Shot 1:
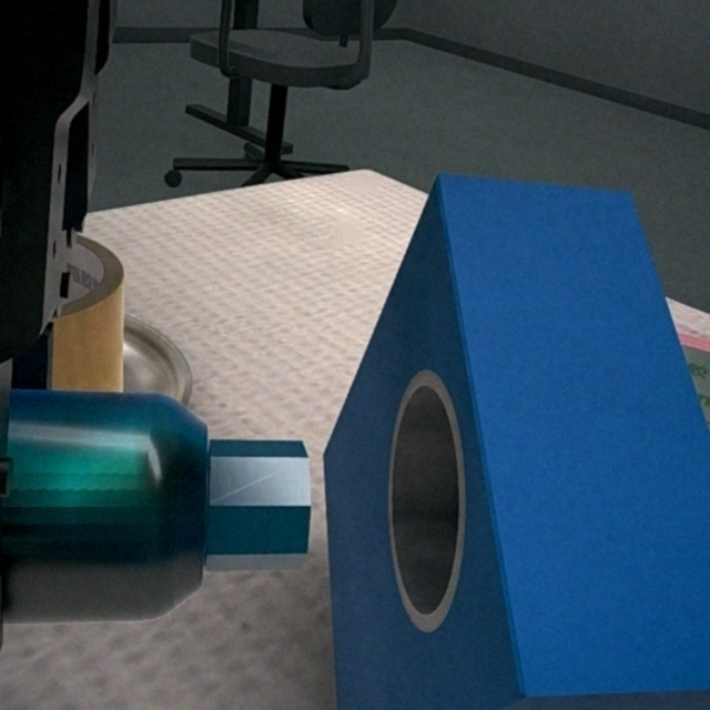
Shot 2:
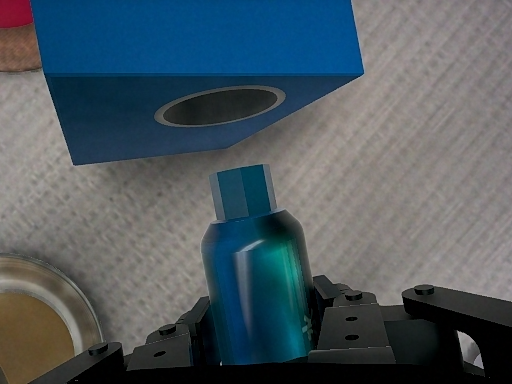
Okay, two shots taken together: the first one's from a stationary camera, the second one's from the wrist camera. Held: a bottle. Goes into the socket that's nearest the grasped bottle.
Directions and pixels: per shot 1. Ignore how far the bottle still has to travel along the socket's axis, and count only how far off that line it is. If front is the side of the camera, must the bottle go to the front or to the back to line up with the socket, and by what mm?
To the back, 1.9 mm.

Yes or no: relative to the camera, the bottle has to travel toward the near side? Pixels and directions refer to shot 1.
No
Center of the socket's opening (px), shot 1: [421, 497]
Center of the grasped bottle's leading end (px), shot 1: [301, 504]
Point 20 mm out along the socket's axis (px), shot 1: [319, 496]
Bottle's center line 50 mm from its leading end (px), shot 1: [14, 503]
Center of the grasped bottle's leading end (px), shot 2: [239, 169]
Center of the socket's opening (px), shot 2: [221, 109]
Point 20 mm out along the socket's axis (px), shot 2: [231, 161]
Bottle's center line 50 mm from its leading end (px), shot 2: [263, 298]
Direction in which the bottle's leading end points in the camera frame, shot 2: [-0.18, -0.98, -0.01]
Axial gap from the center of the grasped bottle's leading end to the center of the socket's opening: 23.7 mm
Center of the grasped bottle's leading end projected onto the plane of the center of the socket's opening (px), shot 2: [227, 108]
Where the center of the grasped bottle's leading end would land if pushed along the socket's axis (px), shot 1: [424, 505]
